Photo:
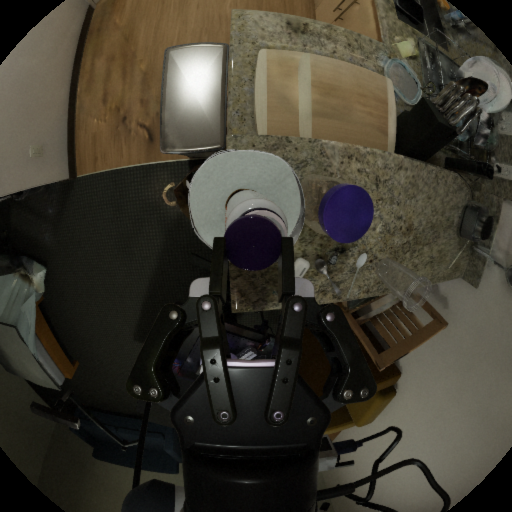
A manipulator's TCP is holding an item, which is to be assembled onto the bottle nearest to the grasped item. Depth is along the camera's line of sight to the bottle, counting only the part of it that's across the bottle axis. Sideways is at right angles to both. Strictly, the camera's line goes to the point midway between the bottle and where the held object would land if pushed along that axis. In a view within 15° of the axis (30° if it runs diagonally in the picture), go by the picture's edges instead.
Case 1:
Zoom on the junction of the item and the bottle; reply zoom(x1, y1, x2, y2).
zoom(180, 200, 310, 330)
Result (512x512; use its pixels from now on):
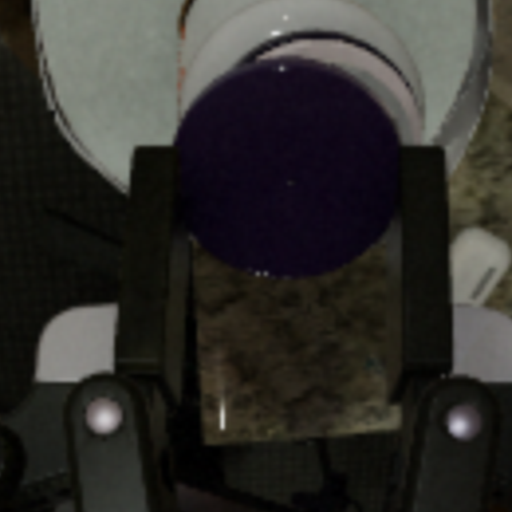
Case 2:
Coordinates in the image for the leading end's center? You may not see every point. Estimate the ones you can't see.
(287, 166)
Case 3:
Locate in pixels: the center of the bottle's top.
(322, 154)
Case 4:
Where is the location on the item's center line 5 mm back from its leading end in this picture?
(286, 179)
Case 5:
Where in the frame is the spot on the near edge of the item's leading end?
(241, 63)
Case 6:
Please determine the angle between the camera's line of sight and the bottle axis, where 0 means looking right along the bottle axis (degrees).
22°
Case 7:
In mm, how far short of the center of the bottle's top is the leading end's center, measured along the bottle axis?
5 mm
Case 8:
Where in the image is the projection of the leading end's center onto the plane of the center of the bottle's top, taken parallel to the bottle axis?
(283, 156)
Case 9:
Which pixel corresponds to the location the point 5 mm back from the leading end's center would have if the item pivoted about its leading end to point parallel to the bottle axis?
(291, 177)
